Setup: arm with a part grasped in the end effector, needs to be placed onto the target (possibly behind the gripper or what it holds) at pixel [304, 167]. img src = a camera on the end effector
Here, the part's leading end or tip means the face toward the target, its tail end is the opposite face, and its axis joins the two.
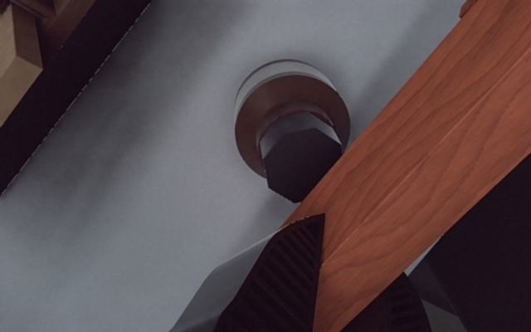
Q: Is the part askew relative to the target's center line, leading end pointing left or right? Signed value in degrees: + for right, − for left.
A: -1
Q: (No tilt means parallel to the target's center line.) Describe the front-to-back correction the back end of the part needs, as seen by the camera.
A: Leaning toward the camera
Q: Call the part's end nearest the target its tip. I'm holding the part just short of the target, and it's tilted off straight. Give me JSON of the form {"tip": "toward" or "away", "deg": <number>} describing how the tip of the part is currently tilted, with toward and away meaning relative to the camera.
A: {"tip": "toward", "deg": 10}
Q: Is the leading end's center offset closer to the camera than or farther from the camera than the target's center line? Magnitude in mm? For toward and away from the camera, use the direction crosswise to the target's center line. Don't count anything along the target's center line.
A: closer, 6.3 mm
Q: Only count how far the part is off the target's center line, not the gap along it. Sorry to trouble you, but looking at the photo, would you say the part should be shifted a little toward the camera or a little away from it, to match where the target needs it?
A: away
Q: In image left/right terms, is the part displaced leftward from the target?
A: Yes
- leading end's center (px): (302, 197)
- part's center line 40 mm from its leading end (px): (333, 294)
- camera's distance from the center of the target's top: 19.2 cm
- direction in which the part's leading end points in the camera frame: [-0.14, -0.55, 0.82]
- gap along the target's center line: 32.8 mm
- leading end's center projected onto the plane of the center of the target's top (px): (290, 155)
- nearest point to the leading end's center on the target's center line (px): (319, 210)
